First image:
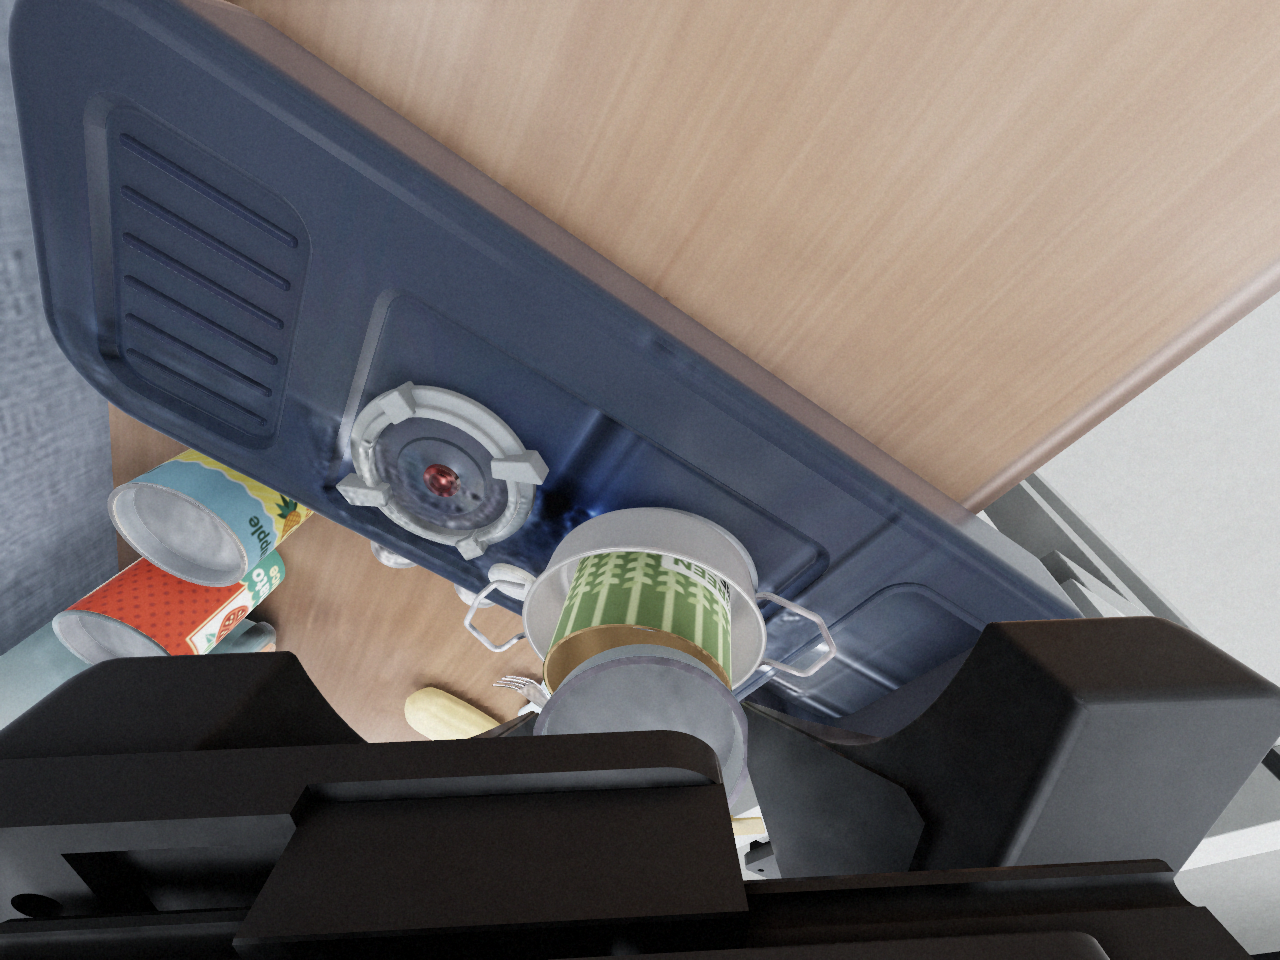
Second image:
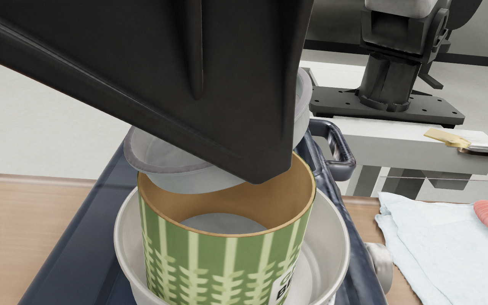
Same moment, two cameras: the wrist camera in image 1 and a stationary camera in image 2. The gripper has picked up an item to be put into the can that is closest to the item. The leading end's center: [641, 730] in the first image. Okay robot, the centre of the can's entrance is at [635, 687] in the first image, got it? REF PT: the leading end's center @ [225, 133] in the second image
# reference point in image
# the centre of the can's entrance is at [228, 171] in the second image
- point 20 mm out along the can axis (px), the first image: [626, 748]
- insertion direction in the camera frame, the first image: [0.13, -0.55, 0.83]
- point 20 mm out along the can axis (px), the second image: [232, 122]
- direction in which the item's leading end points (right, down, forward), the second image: [0.31, 0.77, 0.56]
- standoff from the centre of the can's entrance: 14.2 mm
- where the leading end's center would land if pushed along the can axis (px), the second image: [222, 166]
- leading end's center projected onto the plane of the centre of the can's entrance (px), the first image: [646, 688]
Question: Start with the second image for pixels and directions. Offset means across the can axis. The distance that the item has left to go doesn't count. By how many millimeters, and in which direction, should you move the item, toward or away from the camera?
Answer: 3.0 mm toward the camera
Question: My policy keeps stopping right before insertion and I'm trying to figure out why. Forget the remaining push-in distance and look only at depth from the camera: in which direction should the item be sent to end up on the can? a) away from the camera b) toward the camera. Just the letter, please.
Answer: b
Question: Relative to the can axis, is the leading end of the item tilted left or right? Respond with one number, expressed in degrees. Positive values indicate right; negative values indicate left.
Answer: 23
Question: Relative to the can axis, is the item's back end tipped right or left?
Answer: left
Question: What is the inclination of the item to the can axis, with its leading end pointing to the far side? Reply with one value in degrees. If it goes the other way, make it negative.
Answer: 4
